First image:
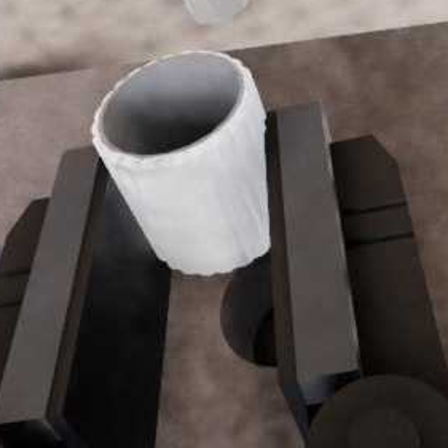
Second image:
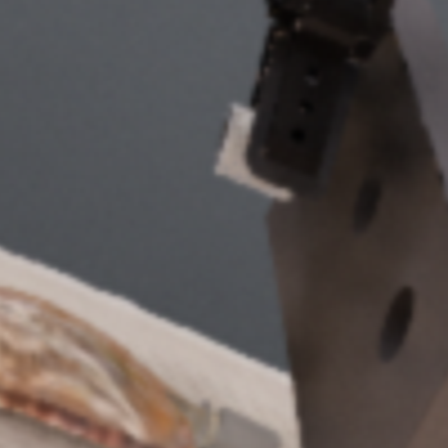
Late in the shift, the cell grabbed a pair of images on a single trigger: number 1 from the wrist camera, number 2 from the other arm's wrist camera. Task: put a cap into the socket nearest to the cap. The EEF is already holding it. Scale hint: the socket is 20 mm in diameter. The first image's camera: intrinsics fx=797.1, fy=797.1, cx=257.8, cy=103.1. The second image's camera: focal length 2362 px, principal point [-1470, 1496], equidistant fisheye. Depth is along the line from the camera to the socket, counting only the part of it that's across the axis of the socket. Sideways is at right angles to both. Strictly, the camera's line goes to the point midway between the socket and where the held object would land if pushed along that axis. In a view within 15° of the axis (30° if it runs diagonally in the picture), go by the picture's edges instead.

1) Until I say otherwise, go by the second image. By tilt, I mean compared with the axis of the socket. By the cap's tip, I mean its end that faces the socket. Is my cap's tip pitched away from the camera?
No.
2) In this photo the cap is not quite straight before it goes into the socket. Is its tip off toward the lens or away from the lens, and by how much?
Toward the lens, 8°
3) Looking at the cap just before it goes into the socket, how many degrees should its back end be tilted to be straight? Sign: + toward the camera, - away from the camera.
+8°
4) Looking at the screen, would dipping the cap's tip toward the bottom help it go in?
Yes
